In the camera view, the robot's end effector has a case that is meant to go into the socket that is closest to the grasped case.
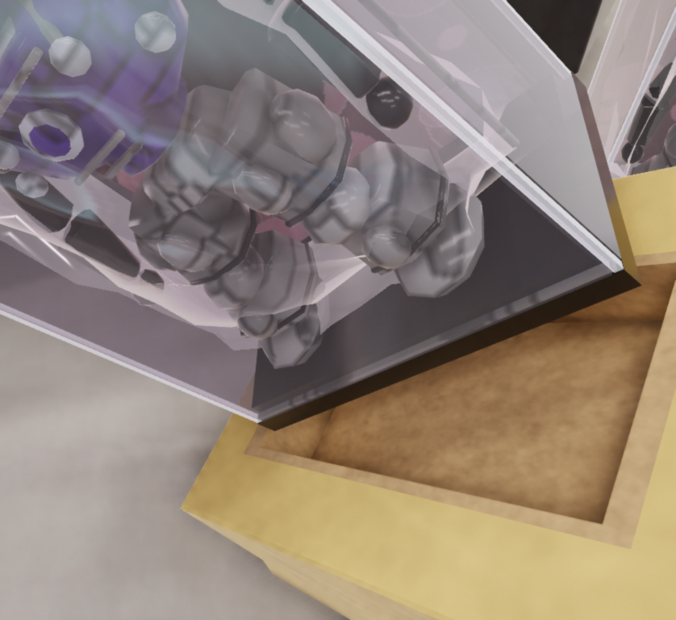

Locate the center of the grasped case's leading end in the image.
(413, 278)

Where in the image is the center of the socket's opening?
(428, 372)

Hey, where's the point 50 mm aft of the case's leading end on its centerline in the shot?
(225, 153)

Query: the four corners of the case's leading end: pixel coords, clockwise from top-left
(287, 274), (585, 87), (642, 285), (274, 431)

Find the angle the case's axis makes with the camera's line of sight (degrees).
51°

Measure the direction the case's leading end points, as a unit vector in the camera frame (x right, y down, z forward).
[0.76, 0.41, 0.50]

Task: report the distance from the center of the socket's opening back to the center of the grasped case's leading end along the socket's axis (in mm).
11.6 mm

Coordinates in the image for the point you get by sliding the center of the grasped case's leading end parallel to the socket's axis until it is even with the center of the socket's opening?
(443, 310)

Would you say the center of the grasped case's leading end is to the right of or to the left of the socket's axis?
Right

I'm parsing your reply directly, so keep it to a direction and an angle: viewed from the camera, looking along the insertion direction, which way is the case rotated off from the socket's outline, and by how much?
counterclockwise 22°

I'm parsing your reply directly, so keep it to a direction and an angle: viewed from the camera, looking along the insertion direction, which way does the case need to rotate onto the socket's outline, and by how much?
clockwise 22°

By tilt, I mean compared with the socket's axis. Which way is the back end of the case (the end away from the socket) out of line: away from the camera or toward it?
Toward it

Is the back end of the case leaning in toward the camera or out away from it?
toward

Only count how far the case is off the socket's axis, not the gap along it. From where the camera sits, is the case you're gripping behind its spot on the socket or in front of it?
Behind

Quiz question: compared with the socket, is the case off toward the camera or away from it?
Away from it
